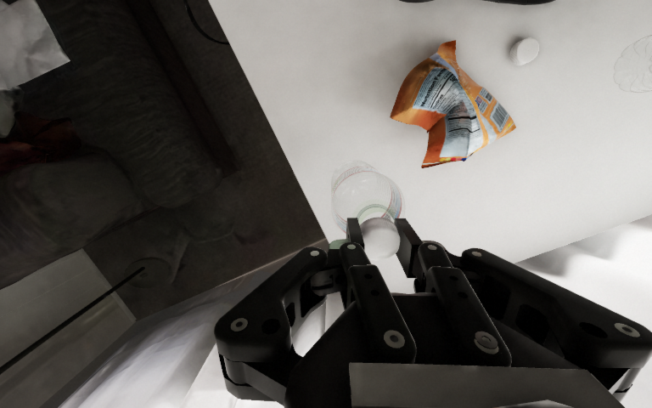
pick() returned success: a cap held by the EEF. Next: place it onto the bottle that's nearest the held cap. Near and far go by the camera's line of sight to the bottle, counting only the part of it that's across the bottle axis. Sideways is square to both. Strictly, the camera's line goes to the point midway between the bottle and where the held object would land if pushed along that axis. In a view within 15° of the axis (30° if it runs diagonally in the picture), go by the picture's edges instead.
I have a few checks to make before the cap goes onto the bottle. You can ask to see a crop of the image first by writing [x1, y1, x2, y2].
[330, 190, 430, 290]
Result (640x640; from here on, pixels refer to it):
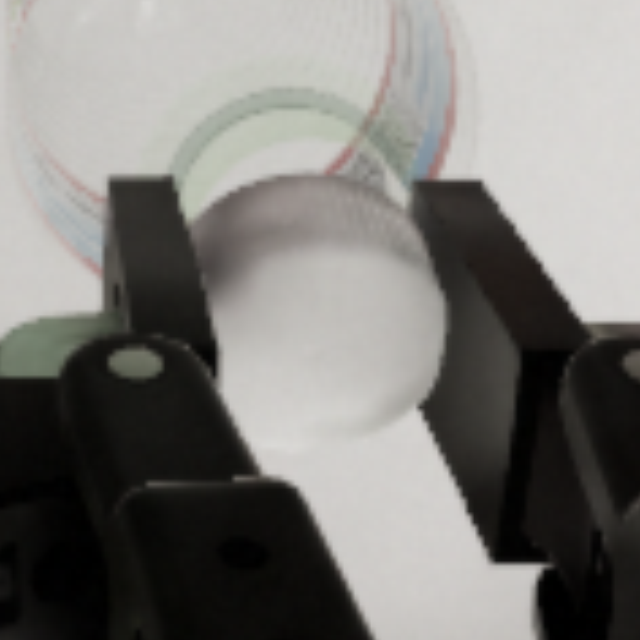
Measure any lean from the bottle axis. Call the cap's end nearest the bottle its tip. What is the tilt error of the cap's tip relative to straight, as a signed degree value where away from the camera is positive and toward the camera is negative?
-13.6°
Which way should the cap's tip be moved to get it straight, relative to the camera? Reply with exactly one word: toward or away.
away
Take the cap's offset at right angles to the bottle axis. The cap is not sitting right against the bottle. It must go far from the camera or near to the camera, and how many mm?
Near to the camera, by 1.7 mm.
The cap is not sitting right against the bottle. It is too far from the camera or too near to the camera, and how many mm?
Too far from the camera, by 1.7 mm.
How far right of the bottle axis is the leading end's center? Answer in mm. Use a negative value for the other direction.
-2.3
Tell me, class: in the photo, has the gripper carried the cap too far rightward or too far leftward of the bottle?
It has carried it too far leftward.
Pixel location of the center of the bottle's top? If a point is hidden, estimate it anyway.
(287, 213)
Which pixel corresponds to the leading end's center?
(295, 283)
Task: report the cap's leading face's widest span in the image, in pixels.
267
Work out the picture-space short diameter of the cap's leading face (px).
210
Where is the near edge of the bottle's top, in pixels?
(236, 103)
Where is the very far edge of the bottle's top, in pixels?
(336, 319)
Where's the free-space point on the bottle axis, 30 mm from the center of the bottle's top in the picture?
(341, 325)
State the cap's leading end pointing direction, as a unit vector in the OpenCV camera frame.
[0.01, -0.50, 0.86]
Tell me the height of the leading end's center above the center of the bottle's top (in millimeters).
14.0
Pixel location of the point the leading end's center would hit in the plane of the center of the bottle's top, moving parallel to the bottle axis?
(273, 234)
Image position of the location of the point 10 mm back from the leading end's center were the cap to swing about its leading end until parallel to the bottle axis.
(313, 323)
